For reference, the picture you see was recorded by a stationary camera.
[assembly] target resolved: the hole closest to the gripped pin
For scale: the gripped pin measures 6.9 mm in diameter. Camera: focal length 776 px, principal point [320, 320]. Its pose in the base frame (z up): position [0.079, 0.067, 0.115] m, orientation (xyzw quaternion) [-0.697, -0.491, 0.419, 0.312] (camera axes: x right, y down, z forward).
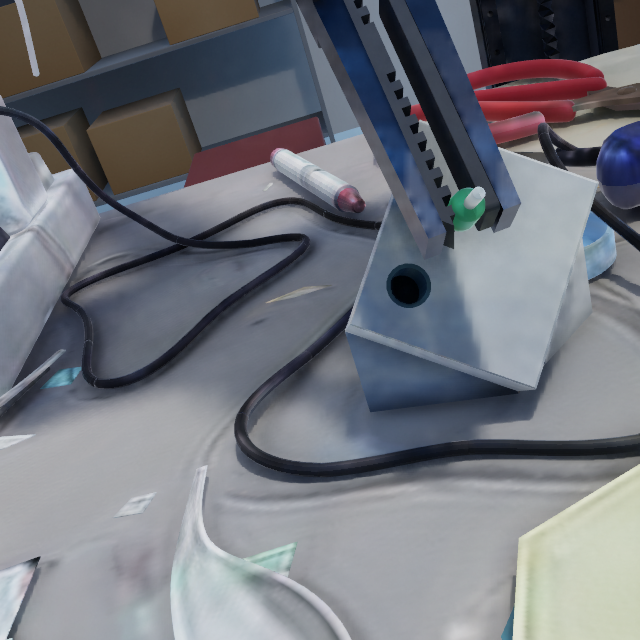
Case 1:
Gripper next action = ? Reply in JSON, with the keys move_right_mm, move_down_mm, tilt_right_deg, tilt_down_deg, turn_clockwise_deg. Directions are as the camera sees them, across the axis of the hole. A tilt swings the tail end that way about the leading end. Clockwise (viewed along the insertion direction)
{"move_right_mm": -5.9, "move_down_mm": 9.8, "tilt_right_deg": 1, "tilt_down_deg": -1, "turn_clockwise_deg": 0}
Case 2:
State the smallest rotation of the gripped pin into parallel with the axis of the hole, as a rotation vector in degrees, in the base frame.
[-1, -1, 1]
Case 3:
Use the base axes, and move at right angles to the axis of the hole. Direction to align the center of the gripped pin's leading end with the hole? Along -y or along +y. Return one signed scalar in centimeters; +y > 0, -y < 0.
-0.88
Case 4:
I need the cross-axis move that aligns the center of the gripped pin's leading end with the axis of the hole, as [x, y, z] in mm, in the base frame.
[4.4, -8.8, -5.9]
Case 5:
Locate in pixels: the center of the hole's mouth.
[408, 285]
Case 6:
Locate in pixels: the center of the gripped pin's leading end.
[459, 215]
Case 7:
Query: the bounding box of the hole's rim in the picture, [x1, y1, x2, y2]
[390, 267, 426, 303]
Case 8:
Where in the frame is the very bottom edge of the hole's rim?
[409, 303]
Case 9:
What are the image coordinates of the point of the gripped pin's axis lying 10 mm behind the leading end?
[470, 202]
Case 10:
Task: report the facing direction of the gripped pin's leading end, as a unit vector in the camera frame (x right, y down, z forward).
[-0.03, 0.10, 0.99]
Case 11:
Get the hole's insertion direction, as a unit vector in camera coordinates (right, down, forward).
[-0.05, 0.12, 0.99]
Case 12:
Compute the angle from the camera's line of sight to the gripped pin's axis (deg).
18
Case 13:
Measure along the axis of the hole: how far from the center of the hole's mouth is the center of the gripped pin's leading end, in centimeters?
Can't tell exactly when looking along the axis: about 1.50 to 3.30 cm. A side view would settle it.
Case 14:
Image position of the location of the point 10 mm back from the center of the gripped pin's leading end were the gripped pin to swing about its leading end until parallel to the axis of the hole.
[471, 201]
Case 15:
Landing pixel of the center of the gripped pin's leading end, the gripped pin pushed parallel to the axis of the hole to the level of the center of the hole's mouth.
[433, 243]
